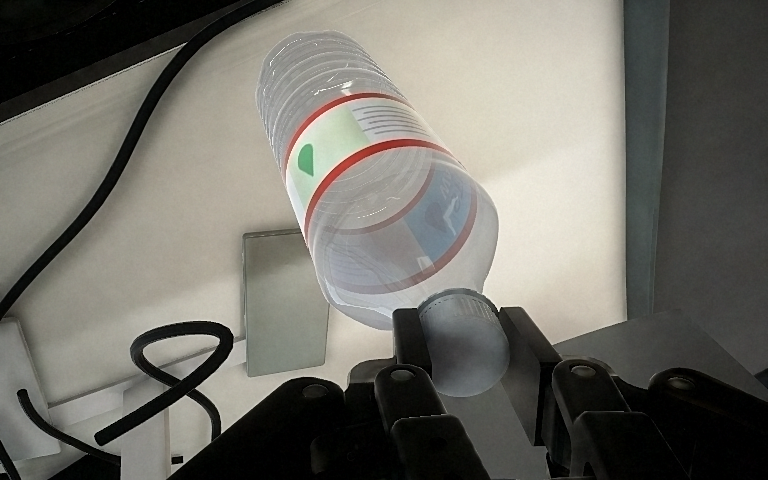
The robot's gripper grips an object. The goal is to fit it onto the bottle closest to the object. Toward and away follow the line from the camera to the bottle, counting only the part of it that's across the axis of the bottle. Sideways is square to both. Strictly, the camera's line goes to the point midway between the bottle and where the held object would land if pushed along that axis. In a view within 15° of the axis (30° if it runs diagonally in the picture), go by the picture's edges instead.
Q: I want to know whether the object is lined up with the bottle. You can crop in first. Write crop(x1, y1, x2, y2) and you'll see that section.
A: crop(400, 280, 560, 440)
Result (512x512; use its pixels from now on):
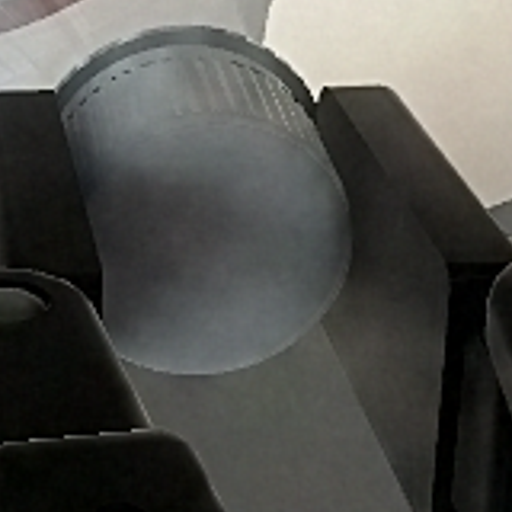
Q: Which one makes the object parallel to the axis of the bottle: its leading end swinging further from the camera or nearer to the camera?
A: nearer
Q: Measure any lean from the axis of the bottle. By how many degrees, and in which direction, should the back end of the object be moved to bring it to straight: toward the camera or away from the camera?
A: 22°, away from the camera
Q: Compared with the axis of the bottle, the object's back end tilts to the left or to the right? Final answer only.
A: left
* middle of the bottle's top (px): (150, 115)
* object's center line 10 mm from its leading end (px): (193, 214)
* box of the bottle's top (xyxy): [34, 20, 264, 205]
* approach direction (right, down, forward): [-0.31, -0.59, 0.75]
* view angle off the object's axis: 31°
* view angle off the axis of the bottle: 51°
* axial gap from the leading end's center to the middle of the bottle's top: 5.7 mm
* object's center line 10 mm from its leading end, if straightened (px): (221, 236)
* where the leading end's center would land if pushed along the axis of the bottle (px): (151, 114)
